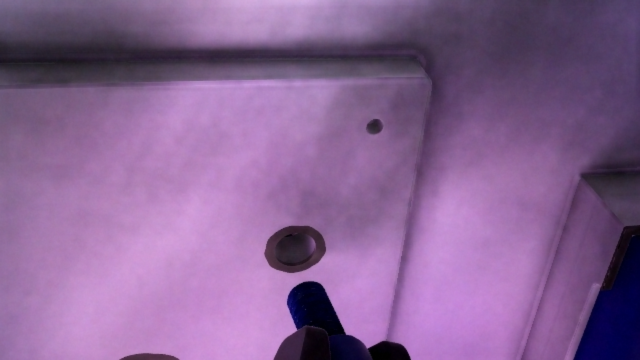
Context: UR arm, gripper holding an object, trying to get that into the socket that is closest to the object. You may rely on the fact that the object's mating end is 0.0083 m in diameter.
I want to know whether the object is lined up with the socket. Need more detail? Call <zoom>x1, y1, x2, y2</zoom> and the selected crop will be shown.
<zoom>230, 200, 380, 350</zoom>
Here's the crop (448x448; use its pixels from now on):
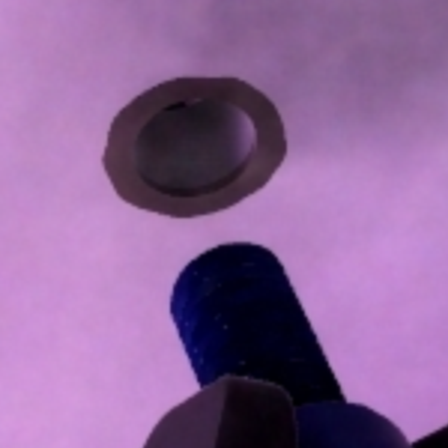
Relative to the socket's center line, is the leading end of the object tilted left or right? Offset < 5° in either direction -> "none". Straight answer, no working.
none
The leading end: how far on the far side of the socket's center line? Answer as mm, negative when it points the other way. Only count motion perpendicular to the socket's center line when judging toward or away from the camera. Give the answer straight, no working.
3.9
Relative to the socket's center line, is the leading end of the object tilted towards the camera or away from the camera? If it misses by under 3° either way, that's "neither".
away
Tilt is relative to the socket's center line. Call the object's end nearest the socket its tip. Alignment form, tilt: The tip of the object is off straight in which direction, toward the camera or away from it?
The tip is off straight by 7° away from the camera.
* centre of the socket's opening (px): (194, 148)
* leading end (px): (226, 288)
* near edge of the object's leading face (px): (212, 240)
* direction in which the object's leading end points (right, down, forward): [-0.25, -0.44, 0.86]
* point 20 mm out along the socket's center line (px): (251, 349)
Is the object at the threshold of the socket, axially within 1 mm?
no
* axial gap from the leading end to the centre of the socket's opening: 10.1 mm
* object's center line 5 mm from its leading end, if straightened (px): (240, 340)
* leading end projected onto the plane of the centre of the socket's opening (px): (199, 190)
